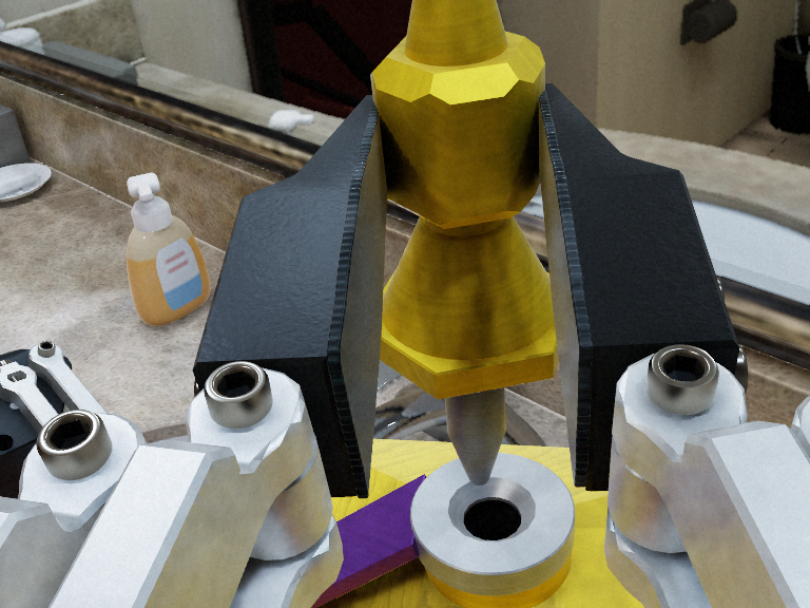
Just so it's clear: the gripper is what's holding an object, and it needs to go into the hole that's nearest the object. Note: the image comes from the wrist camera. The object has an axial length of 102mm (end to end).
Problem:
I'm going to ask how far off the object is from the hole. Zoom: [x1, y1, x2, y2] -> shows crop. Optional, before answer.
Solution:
[380, 350, 600, 570]
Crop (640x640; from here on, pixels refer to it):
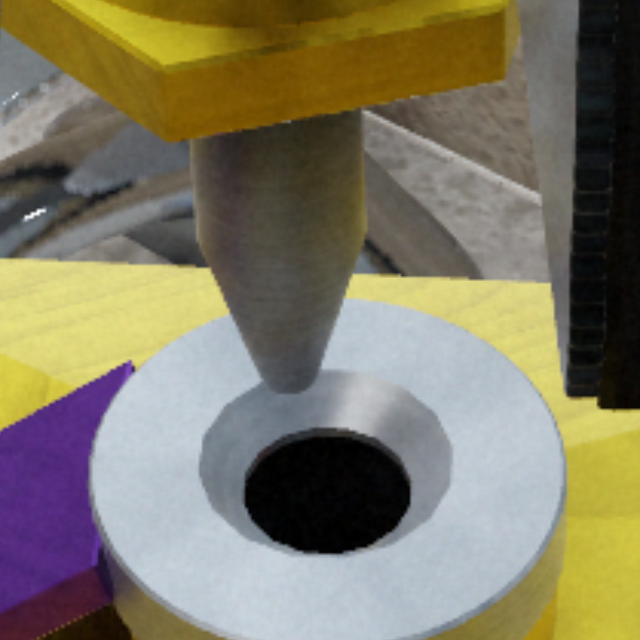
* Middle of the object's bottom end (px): [288, 372]
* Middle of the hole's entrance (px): [325, 460]
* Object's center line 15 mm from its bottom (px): [278, 189]
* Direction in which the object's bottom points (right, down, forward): [0.08, 0.81, 0.57]
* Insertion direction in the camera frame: [0.09, 0.83, 0.55]
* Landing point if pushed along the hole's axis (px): [294, 459]
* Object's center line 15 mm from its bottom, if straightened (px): [276, 185]
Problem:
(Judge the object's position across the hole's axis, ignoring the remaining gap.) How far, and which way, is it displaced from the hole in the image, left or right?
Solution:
1.9 mm left
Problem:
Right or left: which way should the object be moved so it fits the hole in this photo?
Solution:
right
